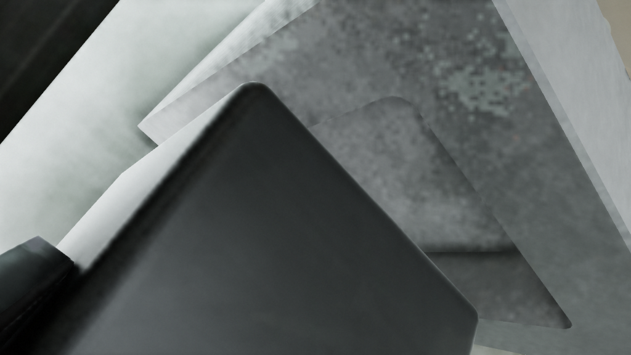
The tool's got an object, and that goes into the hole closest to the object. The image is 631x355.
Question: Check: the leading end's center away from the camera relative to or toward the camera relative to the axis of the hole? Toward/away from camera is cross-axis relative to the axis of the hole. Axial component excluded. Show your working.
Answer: Leading end at (287, 230), hole at (375, 238)
Gap along the axis ≈ 11.5 mm
Pushed straight in, it lands at (309, 196)
Its miss has a component of 4.0 px toward the camera
Scale that way ≈ 1.67 px/mm
Offset = 4.0 / 1.67 = 2.4 mm
Answer: Toward

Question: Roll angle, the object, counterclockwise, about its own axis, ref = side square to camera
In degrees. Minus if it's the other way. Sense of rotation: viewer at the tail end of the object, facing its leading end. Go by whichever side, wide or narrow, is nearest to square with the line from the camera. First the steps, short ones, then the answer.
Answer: Across its leading end, its midline runs from (172, 127) to (374, 307)
Square to the camera, that would run from (157, 159) to (418, 301)
So it's rolled about 30° clockwise
Answer: -30

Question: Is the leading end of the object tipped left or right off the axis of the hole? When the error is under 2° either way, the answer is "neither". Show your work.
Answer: Leading end at (287, 230)
30 mm back along its center line: (226, 343)
If it were straight, that would be at (219, 339)
The difference has a component of 8.3 px right
At about 4.57 px/mm, that's 8.3 / 4.57 = 1.8 mm
Its tail end leans asin(1.8 / 30) = 3° that way, so its leading end points left
Answer: Left

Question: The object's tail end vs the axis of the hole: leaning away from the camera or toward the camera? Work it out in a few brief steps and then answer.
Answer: If it were straight, the object would be seen about 69° from end-on
It's seen about 66° from end-on
Its tail end leans 69 - 66 = 3° toward the camera, so its leading end points away from the camera
Answer: Toward

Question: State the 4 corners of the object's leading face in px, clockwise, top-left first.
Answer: (121, 159), (262, 70), (489, 316), (299, 302)

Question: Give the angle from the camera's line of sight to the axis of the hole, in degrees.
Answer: 64

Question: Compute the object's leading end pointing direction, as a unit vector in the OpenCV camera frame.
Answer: [0.41, -0.75, 0.53]

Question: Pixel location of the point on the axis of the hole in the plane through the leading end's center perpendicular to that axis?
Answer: (357, 274)
